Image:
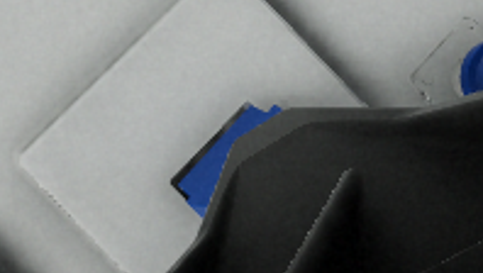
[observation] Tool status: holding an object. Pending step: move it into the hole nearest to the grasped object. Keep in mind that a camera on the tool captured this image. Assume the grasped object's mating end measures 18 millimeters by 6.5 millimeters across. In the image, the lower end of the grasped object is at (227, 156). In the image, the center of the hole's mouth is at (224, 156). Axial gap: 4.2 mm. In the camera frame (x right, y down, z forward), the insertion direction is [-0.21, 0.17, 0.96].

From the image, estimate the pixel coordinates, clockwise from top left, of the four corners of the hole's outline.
(248, 99), (278, 130), (199, 214), (168, 182)
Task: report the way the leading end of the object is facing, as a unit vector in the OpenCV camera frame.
[-0.39, -0.03, 0.92]
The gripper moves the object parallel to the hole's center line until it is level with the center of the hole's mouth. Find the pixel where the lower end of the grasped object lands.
(222, 155)
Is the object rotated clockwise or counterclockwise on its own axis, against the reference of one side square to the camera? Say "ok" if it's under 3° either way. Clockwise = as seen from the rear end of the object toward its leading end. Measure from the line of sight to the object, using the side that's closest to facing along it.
Clockwise
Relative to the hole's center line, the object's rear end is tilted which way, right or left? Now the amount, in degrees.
Unclear from this view: somewhere between 7.0° right and 36.0° right. A closer look or another angle would help.
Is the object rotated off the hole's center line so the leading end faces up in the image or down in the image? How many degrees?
Hard to tell from this view: somewhere between 20.0° up and 9.0° down. A closer look or another angle would help.
